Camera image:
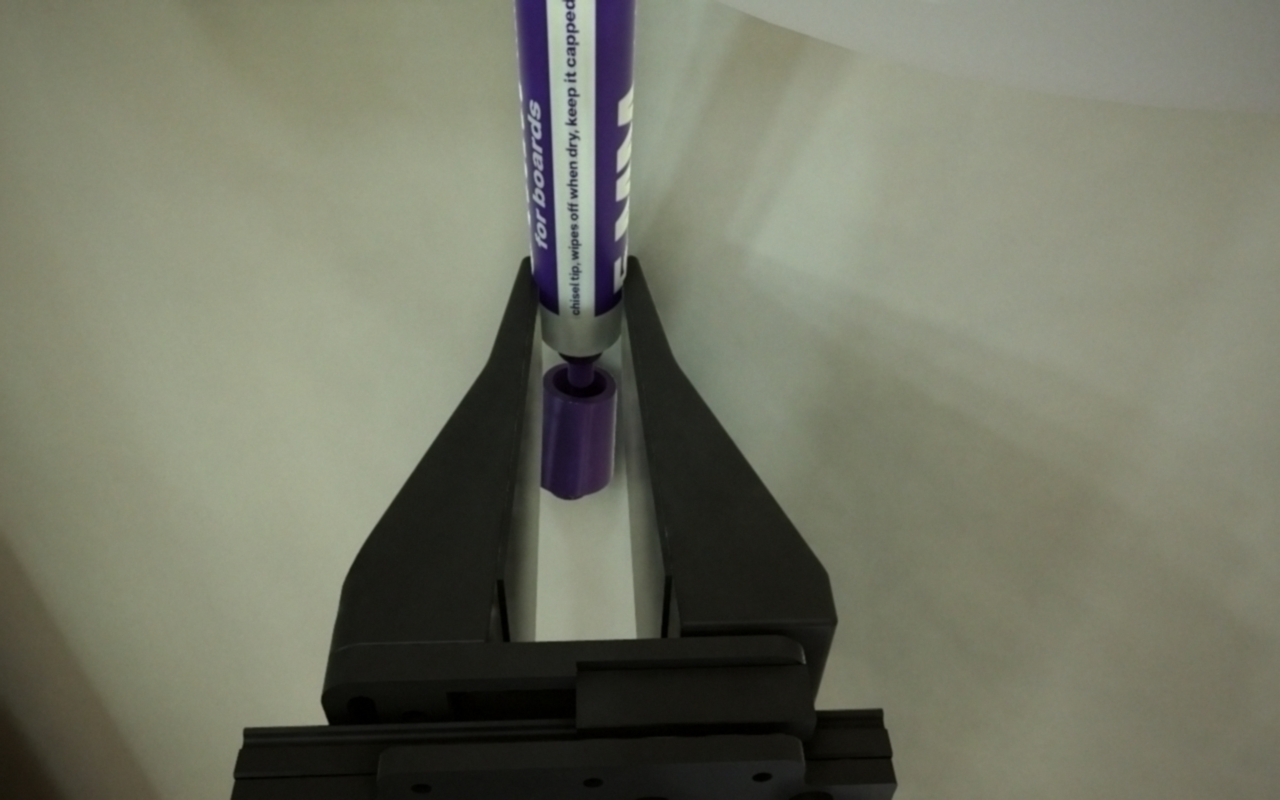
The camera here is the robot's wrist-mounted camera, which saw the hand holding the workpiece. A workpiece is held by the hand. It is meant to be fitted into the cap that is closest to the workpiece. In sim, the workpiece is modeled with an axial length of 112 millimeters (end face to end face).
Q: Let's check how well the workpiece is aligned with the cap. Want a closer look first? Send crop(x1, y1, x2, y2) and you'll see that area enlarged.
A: crop(510, 220, 730, 440)
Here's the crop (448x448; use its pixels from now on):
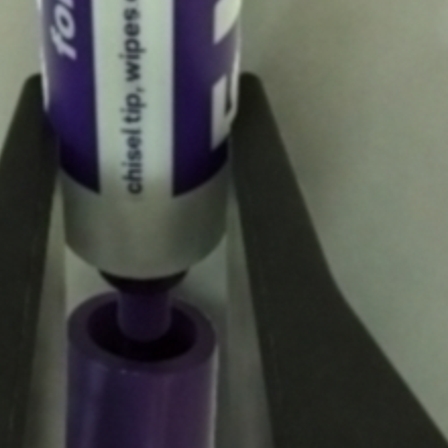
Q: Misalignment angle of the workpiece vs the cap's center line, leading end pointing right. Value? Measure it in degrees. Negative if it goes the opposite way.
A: 4.2
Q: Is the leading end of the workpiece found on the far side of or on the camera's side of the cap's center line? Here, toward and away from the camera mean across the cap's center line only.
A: camera's side
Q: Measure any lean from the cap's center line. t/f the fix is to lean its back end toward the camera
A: false
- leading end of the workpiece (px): (144, 332)
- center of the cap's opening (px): (142, 329)
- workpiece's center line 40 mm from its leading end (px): (140, 51)
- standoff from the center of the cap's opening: 1.2 mm
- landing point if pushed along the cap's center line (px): (143, 343)
